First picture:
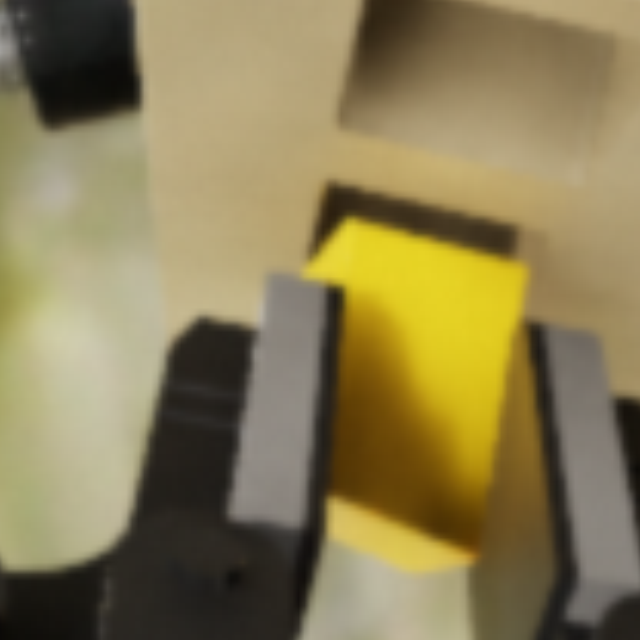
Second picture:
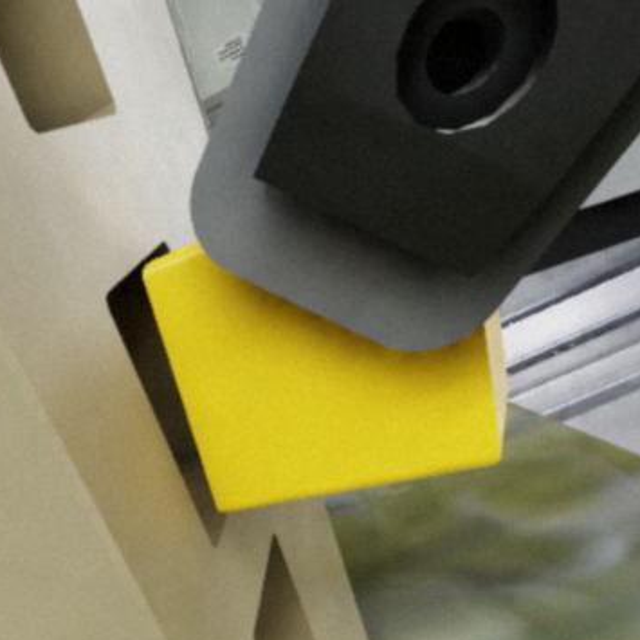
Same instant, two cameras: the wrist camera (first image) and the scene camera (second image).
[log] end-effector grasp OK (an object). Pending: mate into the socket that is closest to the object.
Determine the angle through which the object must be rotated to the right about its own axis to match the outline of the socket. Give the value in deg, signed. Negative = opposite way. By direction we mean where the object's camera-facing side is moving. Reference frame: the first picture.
-8
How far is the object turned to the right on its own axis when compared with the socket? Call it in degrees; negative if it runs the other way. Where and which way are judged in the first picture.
+8
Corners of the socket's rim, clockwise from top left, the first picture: [323, 179], [554, 234], [500, 314], [305, 268]
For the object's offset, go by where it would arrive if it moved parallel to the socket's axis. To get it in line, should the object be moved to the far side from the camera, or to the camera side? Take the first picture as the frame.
To the far side from the camera, 2 mm.
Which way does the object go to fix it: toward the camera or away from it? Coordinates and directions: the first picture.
Away from the camera, 2 mm.
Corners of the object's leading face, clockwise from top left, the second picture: [139, 265], [189, 245], [248, 452], [219, 516]
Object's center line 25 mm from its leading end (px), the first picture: [356, 528]
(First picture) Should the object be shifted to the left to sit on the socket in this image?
No
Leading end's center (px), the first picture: [409, 270]
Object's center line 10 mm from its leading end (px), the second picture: [302, 347]
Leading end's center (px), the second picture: [203, 375]
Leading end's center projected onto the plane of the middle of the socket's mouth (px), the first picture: [414, 246]
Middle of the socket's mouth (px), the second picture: [189, 392]
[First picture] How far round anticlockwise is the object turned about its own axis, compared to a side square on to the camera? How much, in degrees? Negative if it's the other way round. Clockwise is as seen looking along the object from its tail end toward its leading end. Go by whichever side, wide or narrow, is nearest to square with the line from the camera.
-11
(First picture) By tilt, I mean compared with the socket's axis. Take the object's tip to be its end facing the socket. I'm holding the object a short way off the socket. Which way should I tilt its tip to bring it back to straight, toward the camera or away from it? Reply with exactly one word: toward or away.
away
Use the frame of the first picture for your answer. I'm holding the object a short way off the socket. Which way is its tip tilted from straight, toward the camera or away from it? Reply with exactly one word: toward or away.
toward
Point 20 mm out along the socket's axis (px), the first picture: [376, 454]
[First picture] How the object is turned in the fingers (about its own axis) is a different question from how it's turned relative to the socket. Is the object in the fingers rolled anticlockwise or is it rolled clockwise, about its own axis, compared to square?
Clockwise
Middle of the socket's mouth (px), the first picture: [419, 253]
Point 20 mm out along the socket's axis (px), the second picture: [392, 332]
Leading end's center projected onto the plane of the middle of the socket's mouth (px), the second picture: [183, 382]
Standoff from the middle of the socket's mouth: 2 mm
